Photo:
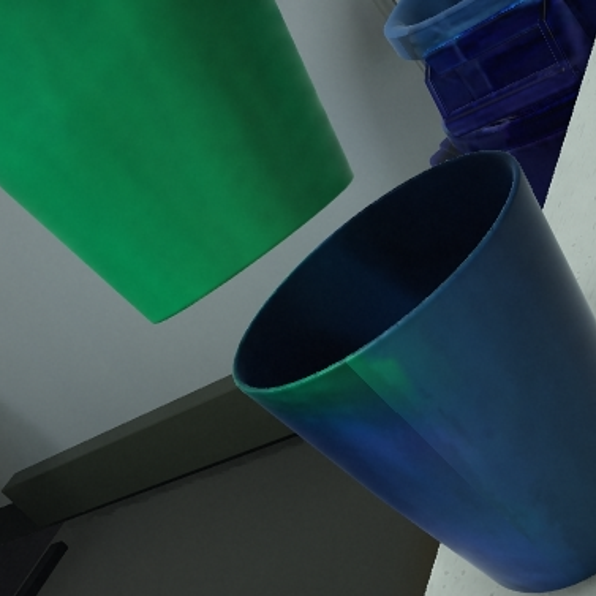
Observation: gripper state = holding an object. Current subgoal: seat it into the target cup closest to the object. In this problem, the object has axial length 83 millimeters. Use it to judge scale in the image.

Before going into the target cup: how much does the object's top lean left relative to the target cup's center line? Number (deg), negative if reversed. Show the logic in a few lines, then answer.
Leading end at (253, 249)
50 mm back along its center line: (104, 45)
If it were straight, that would be at (85, 54)
The difference has a component of 18.8 px right
At about 5.16 px/mm, that's 18.8 / 5.16 = 3.6 mm
Its top leans asin(3.6 / 50) = 4° that way, so its leading end points left
So: -4
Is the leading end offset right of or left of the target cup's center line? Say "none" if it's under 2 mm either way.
left
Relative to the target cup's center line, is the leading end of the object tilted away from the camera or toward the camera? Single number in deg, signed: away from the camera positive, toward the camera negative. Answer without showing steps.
-9
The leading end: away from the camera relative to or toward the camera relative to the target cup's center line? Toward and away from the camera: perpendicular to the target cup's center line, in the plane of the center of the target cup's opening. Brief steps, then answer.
Leading end at (253, 249), target cup at (366, 264)
Gap along the axis ≈ 21.7 mm
Pushed straight in, it lands at (318, 325)
Its miss has a component of 15.8 px toward the camera
Scale that way ≈ 1.46 px/mm
Offset = 15.8 / 1.46 = 10.8 mm
So: toward
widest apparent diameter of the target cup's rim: 345 px
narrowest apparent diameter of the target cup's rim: 108 px
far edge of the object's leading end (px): (251, 241)
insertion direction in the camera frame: [0.62, 0.72, 0.30]
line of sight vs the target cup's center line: 72 degrees
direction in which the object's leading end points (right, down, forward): [0.58, 0.80, 0.15]
